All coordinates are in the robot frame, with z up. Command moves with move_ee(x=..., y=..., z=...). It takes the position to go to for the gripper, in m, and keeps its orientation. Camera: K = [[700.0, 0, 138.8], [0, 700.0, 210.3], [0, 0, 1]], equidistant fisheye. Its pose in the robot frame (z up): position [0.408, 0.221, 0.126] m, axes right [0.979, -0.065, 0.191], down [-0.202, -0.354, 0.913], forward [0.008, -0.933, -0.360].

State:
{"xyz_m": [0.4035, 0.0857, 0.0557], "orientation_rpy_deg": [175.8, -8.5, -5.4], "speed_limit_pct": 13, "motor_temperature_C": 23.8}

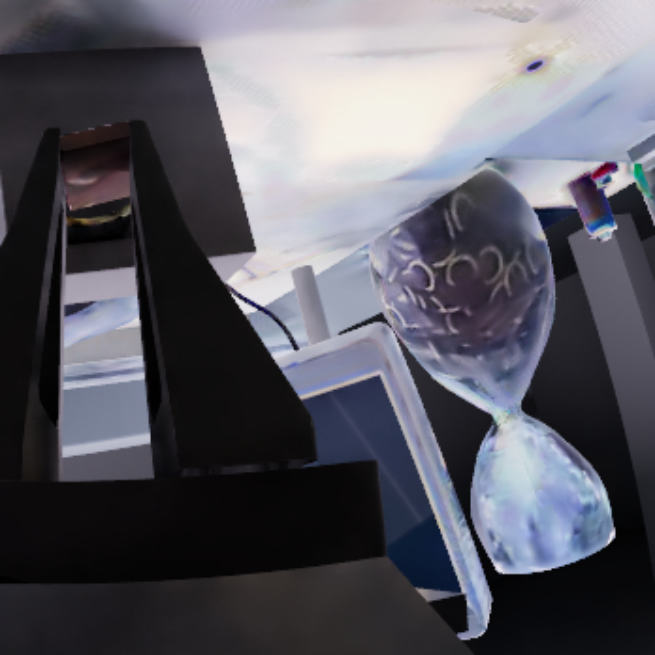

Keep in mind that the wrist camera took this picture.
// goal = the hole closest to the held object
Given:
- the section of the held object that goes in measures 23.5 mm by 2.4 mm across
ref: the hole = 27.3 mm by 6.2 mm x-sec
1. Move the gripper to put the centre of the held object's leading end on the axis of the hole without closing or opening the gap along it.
move_ee(x=0.3990, y=0.0870, z=0.0578)

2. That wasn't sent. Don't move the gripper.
move_ee(x=0.4035, y=0.0857, z=0.0557)
